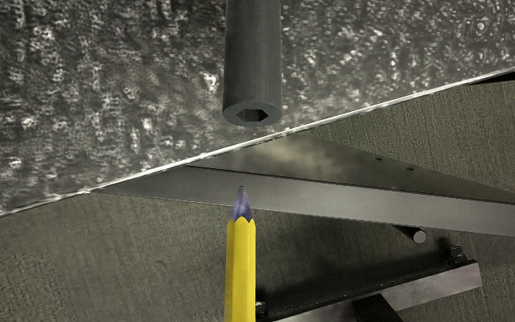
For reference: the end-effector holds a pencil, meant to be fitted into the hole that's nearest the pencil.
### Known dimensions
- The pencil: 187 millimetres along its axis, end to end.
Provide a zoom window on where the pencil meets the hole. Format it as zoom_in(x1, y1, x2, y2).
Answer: zoom_in(100, 60, 360, 320)
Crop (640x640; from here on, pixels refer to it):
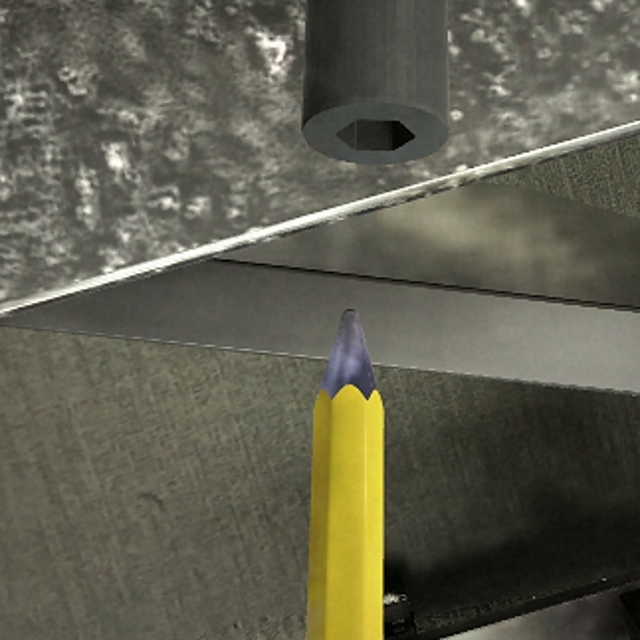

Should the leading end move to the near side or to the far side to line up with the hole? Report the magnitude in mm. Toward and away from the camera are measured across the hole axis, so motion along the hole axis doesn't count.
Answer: near side, 10.3 mm

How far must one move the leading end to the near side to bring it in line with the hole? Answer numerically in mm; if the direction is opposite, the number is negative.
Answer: +10.3

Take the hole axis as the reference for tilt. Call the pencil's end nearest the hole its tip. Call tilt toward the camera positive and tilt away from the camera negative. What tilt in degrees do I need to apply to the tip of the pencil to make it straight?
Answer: +7°

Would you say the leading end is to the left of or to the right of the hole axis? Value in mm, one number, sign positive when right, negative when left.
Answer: -2.6
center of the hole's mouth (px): (375, 135)
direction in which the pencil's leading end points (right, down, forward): [0.00, -0.90, 0.44]
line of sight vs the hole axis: 65°
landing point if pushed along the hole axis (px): (352, 172)
